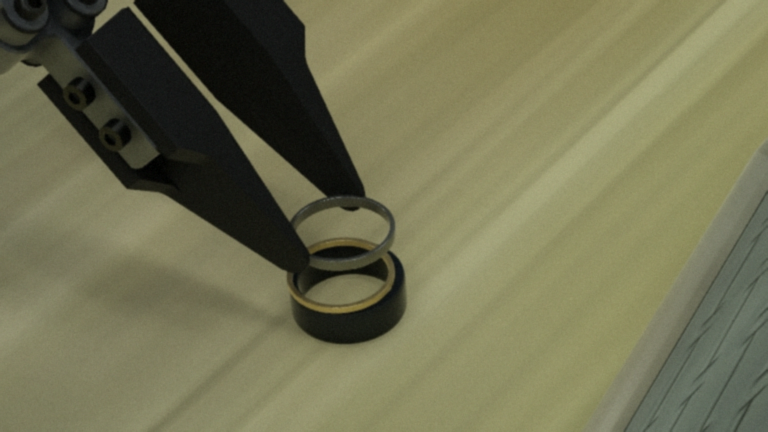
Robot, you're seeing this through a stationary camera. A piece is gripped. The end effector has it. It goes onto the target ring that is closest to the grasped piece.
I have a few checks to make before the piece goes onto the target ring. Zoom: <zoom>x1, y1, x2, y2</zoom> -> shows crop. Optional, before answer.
<zoom>230, 160, 430, 360</zoom>
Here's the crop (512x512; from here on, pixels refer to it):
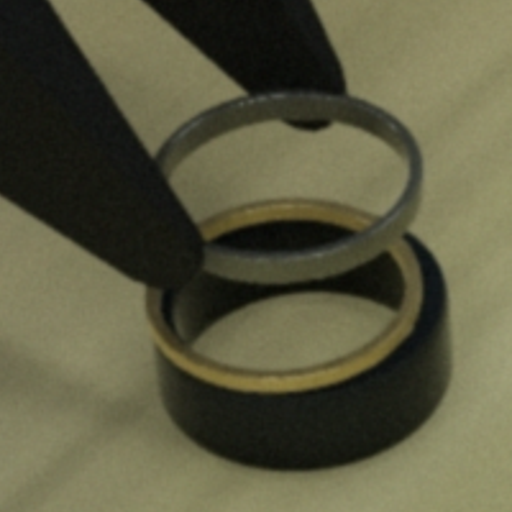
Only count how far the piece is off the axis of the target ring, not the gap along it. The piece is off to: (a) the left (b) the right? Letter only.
b
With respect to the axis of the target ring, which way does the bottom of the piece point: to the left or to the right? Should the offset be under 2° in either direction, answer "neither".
neither
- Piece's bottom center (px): (287, 197)
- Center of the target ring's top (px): (282, 284)
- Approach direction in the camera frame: [0.06, 0.78, 0.62]
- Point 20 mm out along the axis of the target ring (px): (261, 79)
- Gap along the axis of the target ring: 9 mm
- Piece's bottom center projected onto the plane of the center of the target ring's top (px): (296, 285)
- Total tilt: 1°
